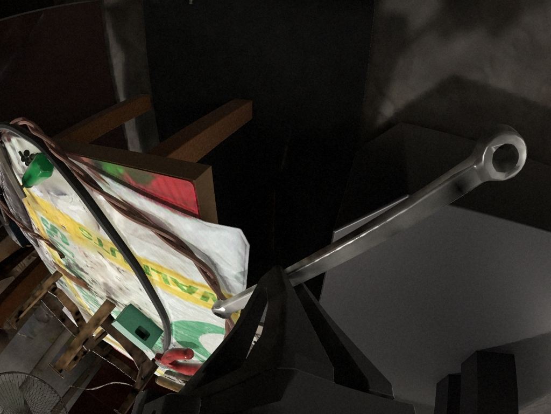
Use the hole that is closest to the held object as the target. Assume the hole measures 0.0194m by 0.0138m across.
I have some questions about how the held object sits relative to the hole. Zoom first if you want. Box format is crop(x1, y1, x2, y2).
crop(120, 234, 300, 414)
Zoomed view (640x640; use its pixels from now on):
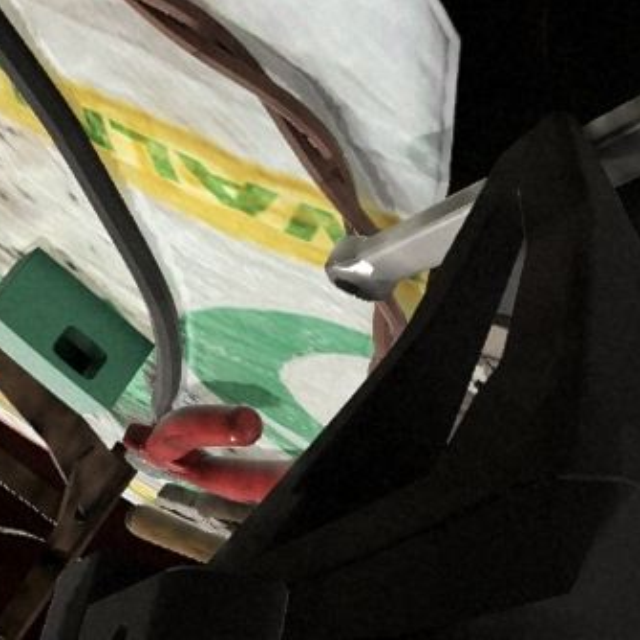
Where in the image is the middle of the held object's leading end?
[345, 276]
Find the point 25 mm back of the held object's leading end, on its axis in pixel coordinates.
[410, 248]
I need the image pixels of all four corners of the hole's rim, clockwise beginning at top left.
[70, 321], [110, 355], [90, 383], [49, 349]
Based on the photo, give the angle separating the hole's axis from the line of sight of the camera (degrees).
16
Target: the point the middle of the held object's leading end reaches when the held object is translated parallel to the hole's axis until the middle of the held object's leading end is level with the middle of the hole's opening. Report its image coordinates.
[78, 353]
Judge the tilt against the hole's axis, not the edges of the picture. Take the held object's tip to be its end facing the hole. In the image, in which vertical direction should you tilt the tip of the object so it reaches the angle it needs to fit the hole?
Up
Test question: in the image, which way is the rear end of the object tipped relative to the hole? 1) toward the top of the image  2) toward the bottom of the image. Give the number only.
1
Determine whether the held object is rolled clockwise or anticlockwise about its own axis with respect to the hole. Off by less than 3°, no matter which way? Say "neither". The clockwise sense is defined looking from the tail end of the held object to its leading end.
anticlockwise
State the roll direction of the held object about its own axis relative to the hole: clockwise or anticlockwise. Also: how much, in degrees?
6° anticlockwise
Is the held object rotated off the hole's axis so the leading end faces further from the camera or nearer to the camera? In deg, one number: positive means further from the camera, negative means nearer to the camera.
1
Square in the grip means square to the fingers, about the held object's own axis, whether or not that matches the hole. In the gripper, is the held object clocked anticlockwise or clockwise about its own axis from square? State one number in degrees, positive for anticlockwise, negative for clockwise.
-5
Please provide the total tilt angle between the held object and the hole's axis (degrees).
3
